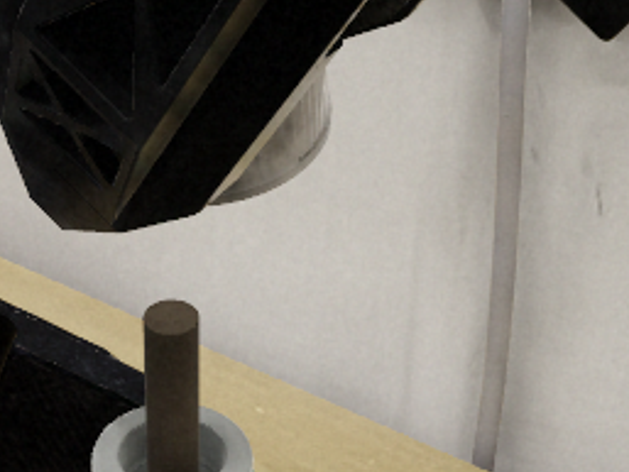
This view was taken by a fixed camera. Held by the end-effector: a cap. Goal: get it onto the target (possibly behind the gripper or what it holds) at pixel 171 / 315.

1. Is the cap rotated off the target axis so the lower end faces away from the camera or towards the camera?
Away

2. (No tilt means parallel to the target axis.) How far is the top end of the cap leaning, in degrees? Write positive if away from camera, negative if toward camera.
-7°

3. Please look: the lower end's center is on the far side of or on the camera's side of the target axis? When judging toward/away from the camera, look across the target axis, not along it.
Camera's side

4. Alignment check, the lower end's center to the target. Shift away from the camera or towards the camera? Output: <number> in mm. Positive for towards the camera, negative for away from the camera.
-3

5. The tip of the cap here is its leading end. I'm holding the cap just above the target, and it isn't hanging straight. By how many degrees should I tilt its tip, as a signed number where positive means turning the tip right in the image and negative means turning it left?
-5°

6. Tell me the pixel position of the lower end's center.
(205, 123)

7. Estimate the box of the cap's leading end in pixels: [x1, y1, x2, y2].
[79, 46, 331, 208]

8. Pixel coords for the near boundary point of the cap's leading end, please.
(208, 207)

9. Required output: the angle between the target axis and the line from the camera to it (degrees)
51°

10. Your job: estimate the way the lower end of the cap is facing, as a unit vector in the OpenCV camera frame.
[0.08, 0.71, 0.70]

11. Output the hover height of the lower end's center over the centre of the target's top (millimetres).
29 mm

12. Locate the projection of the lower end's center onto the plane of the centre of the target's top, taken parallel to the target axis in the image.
(204, 328)
